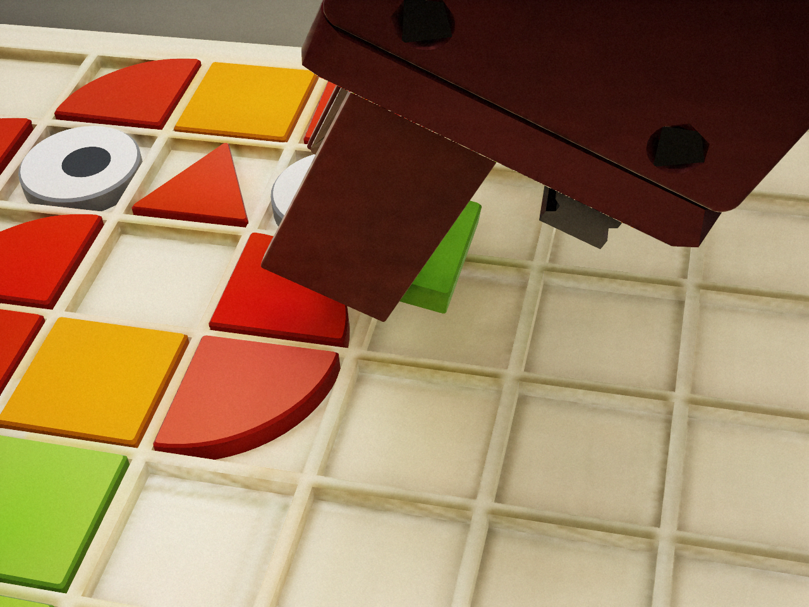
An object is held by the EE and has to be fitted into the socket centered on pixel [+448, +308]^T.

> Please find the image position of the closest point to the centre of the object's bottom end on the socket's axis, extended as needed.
(446, 267)
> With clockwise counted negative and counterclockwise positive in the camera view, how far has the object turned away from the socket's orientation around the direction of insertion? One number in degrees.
-2°
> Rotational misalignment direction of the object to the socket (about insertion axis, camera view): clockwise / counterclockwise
clockwise
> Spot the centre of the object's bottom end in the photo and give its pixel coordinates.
(394, 246)
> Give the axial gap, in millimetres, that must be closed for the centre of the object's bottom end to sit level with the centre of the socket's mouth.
10.4 mm
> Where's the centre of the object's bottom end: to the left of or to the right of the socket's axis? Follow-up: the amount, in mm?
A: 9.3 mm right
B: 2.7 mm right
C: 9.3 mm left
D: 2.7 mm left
C
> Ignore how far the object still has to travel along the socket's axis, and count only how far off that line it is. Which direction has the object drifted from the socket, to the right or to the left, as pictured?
It has drifted to the left.
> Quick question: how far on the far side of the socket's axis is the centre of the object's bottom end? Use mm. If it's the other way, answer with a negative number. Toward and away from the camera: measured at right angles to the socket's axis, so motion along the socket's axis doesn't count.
6.4
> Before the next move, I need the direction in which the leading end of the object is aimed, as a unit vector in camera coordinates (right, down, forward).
[-0.11, 0.69, 0.72]
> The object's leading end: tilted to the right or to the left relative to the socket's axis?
Left
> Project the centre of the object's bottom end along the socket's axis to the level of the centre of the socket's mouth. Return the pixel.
(397, 287)
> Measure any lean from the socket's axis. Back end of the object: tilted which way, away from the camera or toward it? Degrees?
Toward the camera, 2°
